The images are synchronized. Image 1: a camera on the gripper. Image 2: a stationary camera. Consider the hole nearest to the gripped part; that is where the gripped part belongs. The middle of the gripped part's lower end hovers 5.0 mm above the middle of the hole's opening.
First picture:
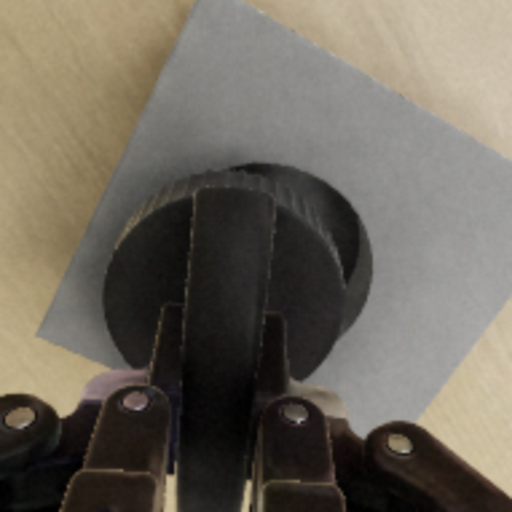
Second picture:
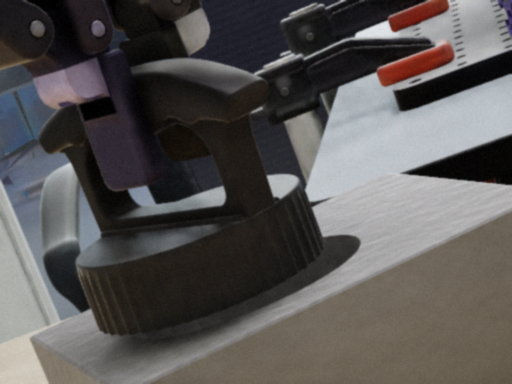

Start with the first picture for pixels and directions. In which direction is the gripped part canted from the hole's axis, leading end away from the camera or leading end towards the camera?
Towards
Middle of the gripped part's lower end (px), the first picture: [227, 275]
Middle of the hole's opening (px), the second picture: [244, 285]
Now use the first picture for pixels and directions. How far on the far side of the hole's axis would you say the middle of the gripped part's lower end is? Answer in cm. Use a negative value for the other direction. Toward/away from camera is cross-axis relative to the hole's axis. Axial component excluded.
-0.08
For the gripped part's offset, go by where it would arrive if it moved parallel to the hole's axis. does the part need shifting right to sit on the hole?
yes
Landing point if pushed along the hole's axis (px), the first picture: [228, 268]
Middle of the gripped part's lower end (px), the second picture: [211, 285]
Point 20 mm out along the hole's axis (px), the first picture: [263, 300]
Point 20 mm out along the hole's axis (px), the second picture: [219, 222]
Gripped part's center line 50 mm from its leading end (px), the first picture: [220, 370]
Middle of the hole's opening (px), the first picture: [262, 272]
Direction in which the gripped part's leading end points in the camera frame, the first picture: [-0.05, -0.39, 0.92]
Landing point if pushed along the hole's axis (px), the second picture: [218, 301]
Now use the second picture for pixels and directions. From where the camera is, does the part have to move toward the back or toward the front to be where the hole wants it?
back
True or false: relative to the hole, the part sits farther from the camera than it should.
False
